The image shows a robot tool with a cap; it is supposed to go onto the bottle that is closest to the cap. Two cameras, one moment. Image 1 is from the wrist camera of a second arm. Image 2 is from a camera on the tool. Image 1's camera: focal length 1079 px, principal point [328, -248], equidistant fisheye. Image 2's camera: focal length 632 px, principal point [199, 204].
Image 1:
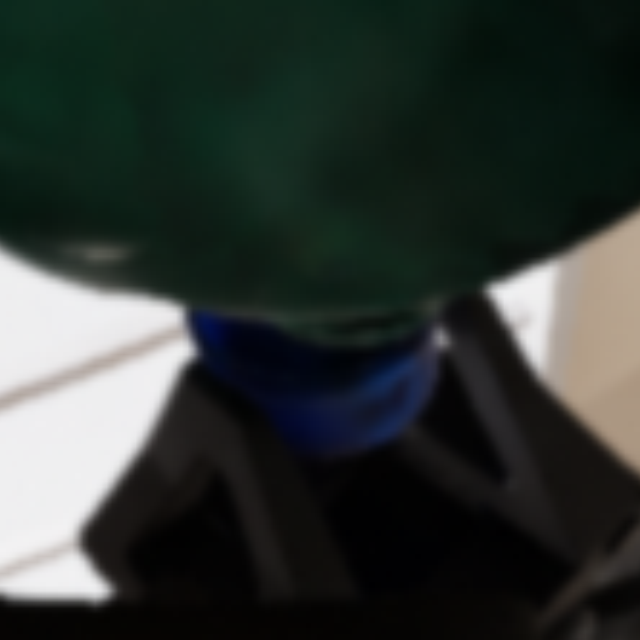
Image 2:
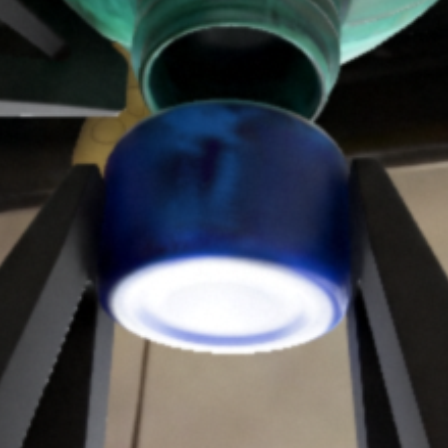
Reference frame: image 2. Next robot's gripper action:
Tilt the cap's tail end 2.0° to the far side, pivoting on its leading end. Shift the cap 7 mm to the near side. Then push it straight on.
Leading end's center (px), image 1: [310, 283]
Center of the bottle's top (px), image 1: [350, 261]
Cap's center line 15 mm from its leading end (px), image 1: [321, 349]
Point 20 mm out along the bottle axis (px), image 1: [357, 354]
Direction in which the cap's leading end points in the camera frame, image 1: [-0.10, -0.92, -0.37]
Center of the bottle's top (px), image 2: [232, 93]
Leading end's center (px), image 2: [226, 180]
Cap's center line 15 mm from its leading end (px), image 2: [223, 274]
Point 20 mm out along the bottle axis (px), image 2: [224, 214]
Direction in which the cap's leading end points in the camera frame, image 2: [0.05, -0.83, 0.55]
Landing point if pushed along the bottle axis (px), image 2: [230, 126]
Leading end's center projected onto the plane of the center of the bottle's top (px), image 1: [304, 234]
